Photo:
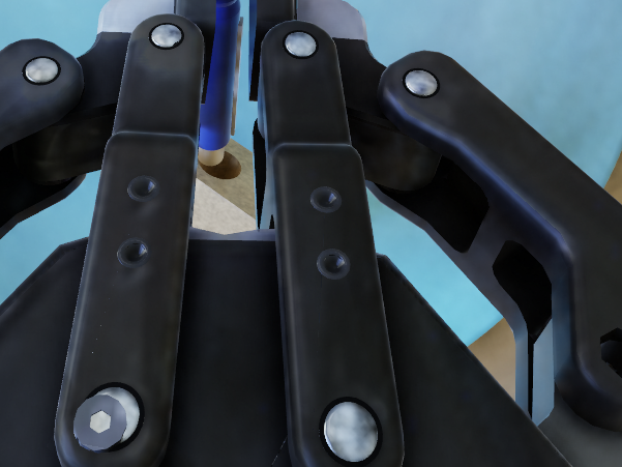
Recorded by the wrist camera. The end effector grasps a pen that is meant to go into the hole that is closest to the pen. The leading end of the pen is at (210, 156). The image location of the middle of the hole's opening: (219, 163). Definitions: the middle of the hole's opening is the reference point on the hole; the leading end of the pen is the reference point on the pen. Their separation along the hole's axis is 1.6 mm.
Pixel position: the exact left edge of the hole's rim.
(198, 155)
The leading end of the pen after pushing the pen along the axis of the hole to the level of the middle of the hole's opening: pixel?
(208, 161)
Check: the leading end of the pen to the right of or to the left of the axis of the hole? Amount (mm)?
Left, 3 mm
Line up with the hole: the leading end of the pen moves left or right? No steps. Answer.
Right
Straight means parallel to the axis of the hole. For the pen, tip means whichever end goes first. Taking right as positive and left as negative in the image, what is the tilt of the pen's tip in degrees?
10°
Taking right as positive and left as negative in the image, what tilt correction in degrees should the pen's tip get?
-10°
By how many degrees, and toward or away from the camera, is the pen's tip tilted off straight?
17 degrees, away from the camera.
